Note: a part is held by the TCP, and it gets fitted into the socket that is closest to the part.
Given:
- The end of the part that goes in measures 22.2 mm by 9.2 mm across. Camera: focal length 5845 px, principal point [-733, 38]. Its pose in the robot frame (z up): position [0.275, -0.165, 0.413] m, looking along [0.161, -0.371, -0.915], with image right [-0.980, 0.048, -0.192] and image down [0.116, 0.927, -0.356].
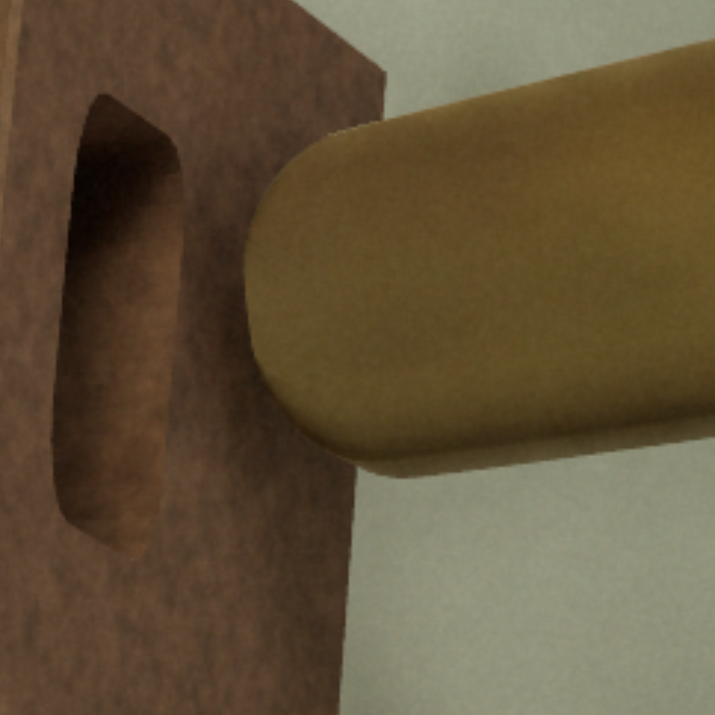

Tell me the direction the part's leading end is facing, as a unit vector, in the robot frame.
[0.94, -0.03, -0.34]
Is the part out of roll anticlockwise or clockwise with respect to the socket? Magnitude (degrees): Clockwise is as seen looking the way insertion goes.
Anticlockwise, 7.6°
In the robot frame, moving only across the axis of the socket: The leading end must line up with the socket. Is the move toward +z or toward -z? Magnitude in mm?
+z, 11 mm
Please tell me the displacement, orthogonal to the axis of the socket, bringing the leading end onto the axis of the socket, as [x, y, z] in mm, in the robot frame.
[5.8, 2.8, 11.2]
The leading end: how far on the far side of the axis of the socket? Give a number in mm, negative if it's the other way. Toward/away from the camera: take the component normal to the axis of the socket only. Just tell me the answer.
13
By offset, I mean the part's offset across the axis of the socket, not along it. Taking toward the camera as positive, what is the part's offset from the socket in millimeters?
-13 mm
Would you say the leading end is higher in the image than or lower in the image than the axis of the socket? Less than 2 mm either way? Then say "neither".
neither
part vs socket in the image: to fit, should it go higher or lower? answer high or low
high
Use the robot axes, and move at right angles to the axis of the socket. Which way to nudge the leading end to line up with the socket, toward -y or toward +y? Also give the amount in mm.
+y, 3 mm
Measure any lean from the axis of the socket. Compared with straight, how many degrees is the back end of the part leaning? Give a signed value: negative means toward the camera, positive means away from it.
+7.6°
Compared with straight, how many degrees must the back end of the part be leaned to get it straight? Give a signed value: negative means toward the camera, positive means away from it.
-7.6°
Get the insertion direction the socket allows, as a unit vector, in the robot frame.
[0.89, -0.17, -0.42]
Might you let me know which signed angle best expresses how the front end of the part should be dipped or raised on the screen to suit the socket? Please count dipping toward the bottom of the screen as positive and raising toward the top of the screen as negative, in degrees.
-6.4°
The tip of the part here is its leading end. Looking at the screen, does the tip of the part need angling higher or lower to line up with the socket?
Higher
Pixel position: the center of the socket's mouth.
[118, 325]
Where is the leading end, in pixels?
[273, 323]
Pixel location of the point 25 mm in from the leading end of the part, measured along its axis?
[674, 246]
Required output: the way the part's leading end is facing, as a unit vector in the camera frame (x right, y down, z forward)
[-0.86, 0.21, 0.47]
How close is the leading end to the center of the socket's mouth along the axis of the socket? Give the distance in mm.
4 mm
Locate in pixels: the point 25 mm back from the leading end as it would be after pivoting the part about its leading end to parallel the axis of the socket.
[662, 294]
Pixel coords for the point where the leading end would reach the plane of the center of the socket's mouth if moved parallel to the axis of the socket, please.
[220, 327]
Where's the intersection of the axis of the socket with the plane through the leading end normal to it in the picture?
[172, 320]
